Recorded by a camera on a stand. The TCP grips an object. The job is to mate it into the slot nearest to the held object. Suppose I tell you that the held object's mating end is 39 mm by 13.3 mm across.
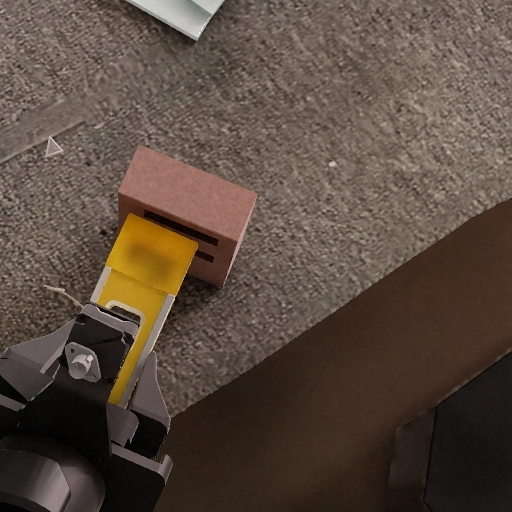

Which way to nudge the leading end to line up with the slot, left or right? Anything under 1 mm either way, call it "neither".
Right

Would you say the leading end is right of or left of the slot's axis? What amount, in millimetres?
Left, 8 mm

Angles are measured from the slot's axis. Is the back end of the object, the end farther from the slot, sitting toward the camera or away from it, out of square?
Away from it

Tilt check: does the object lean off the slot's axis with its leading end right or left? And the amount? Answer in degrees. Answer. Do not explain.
Right, 1°

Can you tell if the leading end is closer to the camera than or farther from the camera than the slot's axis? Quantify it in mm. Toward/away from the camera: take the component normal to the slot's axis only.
Can't tell exactly from this view: probably between 5 mm closer and 5 mm farther. A closer look or another angle would help.
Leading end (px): [164, 228]
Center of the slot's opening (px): [181, 227]
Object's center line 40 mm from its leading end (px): [132, 299]
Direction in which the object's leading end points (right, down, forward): [0.40, -0.91, 0.08]
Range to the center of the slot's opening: 80.7 cm
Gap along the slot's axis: 4 mm
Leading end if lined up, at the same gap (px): [177, 235]
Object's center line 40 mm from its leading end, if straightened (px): [133, 298]
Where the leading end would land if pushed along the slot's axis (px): [167, 221]
